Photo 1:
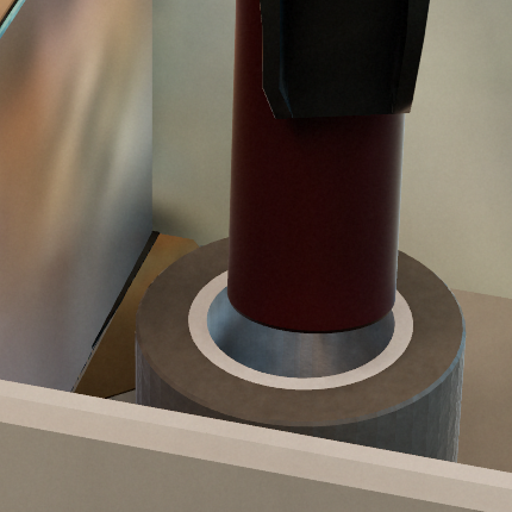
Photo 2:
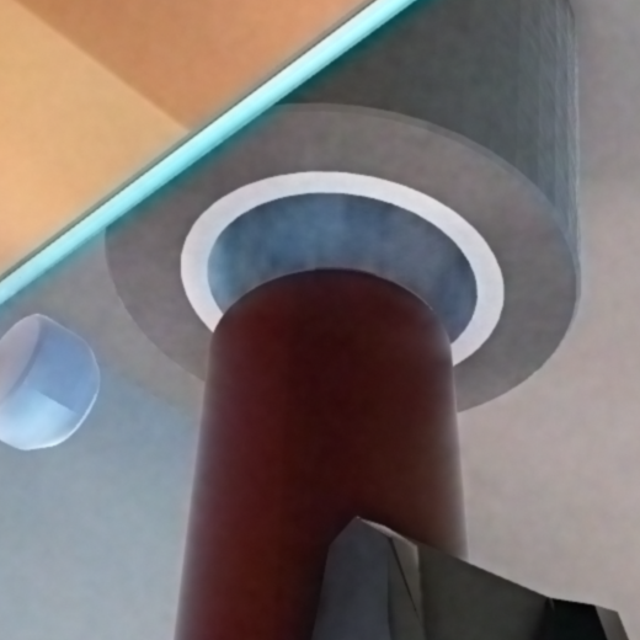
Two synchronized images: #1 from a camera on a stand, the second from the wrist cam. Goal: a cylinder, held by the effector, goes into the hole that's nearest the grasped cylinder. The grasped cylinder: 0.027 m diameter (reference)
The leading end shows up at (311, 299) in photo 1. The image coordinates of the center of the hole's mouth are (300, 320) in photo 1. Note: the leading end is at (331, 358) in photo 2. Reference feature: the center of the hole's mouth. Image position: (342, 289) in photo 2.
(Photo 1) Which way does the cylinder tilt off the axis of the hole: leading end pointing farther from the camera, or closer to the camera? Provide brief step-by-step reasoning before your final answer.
Leading end at (311, 299)
30 mm back along its center line: (318, 125)
If it were straight, that would be at (316, 142)
The difference has a component of 20.1 px farther from the camera
At about 3.5 px/mm, that's 20.1 / 3.5 = 5.7 mm
Its rear end leans asin(5.7 / 30) = 11° that way, so its leading end points closer to the camera
Final answer: Closer

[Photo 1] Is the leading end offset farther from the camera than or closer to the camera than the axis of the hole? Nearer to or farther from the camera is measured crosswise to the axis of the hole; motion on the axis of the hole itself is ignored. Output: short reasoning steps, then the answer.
Photo 1: leading end at (311, 299), hole at (300, 320)
Photo 2: leading end at (331, 358), hole at (342, 289)
Let g be the gap along the axis, d the offset away from photo 1's camera, and s the offset to the right in photo 1
s ≈ 1.5 mm
In photo 1 it looks 3.5 mm out along the axis: 0.8 g + 0.59 d = 3.5
In photo 2 it looks 7.8 mm out along the axis: 0.76 g - 0.59 d + 0.28 s = 7.8
Solving: g = 7.0 mm, d = -3.5 mm
Final answer: Closer

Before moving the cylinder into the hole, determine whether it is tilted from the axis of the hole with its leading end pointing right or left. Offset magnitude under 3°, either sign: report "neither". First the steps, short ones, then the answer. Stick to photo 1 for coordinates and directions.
Leading end at (311, 299)
30 mm back along its center line: (318, 125)
If it were straight, that would be at (316, 142)
The difference has a component of 1.1 px right
At about 6.42 px/mm, that's 1.1 / 6.42 = 0.2 mm
Its rear end leans asin(0.2 / 30) = 0° that way
Final answer: neither
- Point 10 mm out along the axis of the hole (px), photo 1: (302, 270)
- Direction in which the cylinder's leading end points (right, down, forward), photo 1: [-0.04, 0.92, 0.38]
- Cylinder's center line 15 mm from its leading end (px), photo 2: (329, 457)
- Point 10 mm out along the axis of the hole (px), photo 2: (332, 359)
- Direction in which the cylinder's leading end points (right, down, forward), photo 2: [-0.04, -0.65, 0.76]
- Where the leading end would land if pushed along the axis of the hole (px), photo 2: (337, 310)
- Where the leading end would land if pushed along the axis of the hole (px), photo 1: (310, 334)

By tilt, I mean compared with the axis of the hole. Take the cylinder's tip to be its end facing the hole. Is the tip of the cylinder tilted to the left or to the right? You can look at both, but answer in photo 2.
The tip is tilted to the left.

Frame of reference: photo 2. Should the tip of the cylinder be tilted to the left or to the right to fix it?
The tip should be tilted to the right.
